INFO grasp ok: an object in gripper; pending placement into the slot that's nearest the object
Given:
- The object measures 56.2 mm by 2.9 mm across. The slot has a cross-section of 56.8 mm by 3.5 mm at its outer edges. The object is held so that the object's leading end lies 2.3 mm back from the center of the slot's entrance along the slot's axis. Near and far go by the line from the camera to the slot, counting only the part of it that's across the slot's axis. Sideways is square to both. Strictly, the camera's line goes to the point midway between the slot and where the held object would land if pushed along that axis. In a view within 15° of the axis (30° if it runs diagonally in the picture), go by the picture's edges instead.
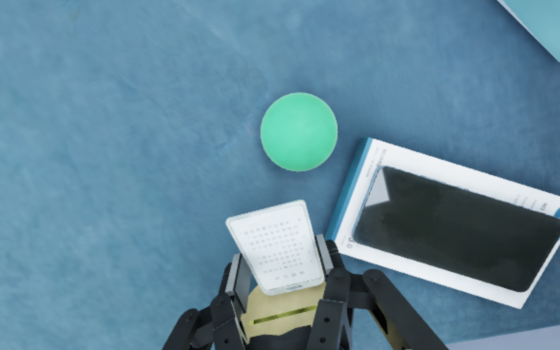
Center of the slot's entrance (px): [285, 314]
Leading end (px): [295, 289]
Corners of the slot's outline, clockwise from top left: [253, 320], [317, 304], [318, 308], [253, 324]
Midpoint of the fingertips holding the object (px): [281, 255]
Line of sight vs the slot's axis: 33 degrees
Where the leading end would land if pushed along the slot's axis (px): [296, 290]
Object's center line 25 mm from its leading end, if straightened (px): [286, 272]
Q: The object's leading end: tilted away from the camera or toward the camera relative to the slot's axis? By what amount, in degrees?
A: 3 degrees away
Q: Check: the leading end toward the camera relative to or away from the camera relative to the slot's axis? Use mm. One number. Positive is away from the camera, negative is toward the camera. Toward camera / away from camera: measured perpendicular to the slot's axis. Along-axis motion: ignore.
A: +13.1
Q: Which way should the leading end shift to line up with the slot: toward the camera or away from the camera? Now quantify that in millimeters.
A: 13.1 mm toward
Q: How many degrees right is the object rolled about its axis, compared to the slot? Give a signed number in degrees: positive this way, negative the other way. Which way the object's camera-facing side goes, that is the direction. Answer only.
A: +1
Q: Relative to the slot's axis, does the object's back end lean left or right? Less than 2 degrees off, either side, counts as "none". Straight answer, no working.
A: Right
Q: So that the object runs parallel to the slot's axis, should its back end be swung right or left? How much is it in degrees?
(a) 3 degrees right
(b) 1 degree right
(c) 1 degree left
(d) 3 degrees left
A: d
